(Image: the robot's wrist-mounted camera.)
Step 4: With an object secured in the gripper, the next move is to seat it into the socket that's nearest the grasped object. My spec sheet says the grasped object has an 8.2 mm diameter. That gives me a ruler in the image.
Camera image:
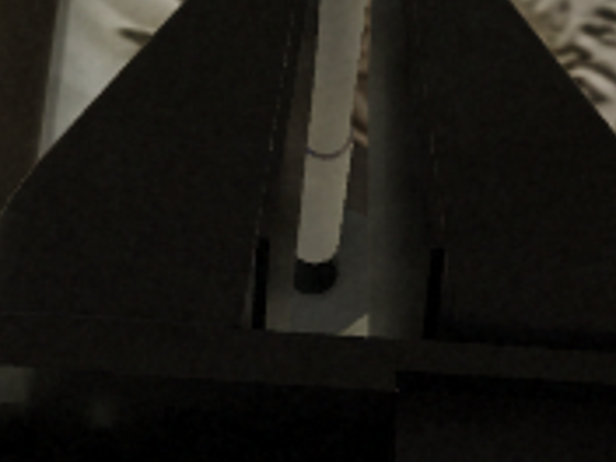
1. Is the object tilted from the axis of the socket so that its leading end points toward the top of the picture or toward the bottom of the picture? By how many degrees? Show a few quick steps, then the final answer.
Leading end at x=314, y=239
50 mm back along its center line: x=325, y=131
If it were straight, that would be at x=318, y=167
The difference has a component of 35.9 px toward the top of the picture
At about 6.75 px/mm, that's 35.9 / 6.75 = 5.3 mm
Its rear end leans asin(5.3 / 50) = 6° that way, so its leading end points toward the bottom of the picture
Answer: down, 6°
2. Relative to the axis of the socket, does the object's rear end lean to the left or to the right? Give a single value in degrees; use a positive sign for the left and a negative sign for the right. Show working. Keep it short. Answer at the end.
Leading end at x=314, y=239
50 mm back along its center line: x=325, y=131
If it were straight, that would be at x=318, y=167
The difference has a component of 7.1 px to the right
At about 6.89 px/mm, that's 7.1 / 6.89 = 1.0 mm
Its rear end leans asin(1.0 / 50) = 1° that way, so its leading end points to the left
Answer: -1
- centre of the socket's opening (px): x=311, y=266
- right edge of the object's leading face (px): x=338, y=239
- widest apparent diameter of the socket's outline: 57 px
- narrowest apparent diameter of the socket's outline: 56 px
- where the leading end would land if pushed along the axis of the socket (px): x=312, y=264
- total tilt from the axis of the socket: 6°
